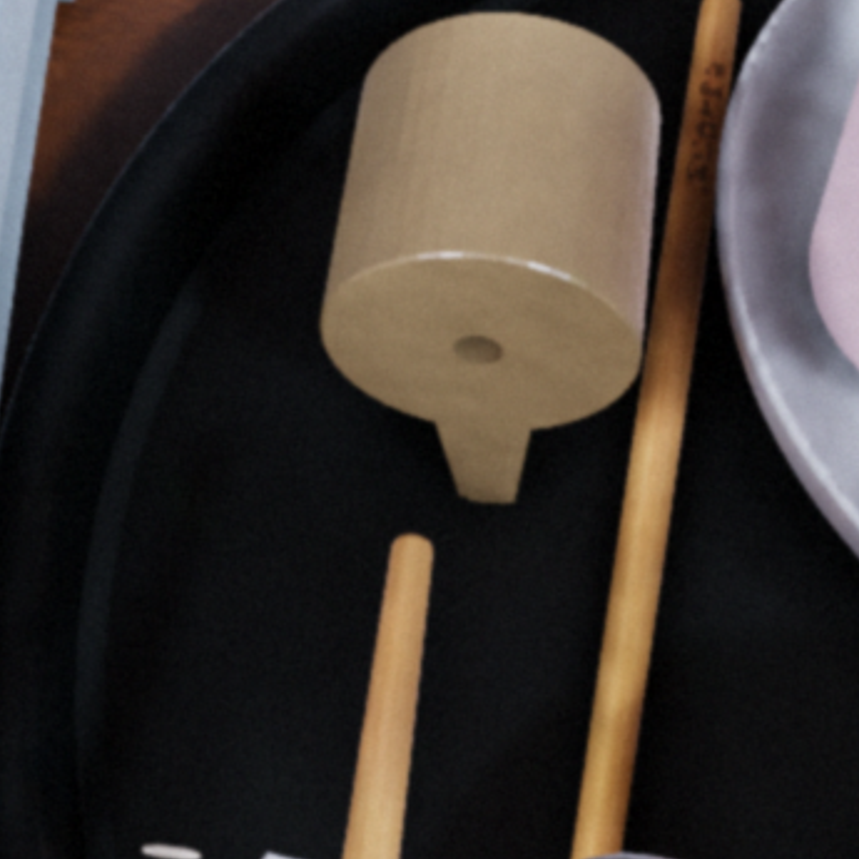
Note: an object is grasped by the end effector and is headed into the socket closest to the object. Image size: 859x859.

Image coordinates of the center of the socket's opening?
[478, 350]
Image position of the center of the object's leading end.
[413, 542]
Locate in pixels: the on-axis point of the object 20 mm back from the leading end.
[395, 671]
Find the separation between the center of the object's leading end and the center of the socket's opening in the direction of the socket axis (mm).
33
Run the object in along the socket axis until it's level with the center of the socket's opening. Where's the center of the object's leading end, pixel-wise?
[442, 336]
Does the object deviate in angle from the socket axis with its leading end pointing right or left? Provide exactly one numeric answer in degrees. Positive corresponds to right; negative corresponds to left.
-1
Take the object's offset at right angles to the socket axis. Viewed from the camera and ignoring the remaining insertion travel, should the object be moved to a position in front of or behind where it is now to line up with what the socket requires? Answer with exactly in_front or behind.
behind
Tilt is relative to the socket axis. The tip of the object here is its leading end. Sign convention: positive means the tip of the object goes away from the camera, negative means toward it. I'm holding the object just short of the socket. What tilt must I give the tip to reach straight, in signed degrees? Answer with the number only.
-7
